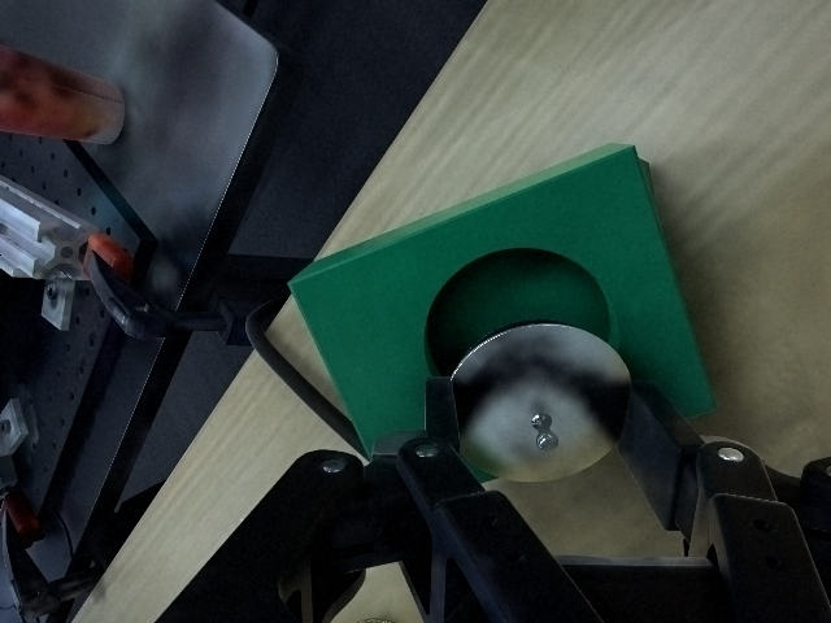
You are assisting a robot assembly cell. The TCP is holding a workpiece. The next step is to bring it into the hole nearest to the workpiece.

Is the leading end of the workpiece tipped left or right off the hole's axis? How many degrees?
Left, 1 degree
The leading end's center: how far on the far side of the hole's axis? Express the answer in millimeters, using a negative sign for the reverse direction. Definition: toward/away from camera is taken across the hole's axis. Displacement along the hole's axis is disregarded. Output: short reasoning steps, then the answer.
Leading end at (533, 392), hole at (520, 343)
Gap along the axis ≈ 4.8 mm
Pushed straight in, it lands at (531, 385)
Its miss has a component of 43.8 px away from the camera
Scale that way ≈ 3.31 px/mm
Offset = 43.8 / 3.31 = 13.2 mm
Final answer: 13.2
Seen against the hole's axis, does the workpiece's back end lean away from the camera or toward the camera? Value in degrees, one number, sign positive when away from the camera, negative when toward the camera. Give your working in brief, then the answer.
If it were straight, the workpiece would be seen about 24° from end-on
It's seen about 35° from end-on
Its back end leans 35 - 24 = 11° away from the camera, so its leading end points toward the camera
Final answer: 11
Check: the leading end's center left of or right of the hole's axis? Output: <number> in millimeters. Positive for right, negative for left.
0.4
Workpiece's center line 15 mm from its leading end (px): (542, 424)
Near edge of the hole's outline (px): (498, 250)
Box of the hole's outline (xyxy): [424, 248, 619, 430]
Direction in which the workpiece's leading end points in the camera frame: [0.01, -0.44, 0.90]
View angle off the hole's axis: 19 degrees
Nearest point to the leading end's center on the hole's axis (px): (521, 348)
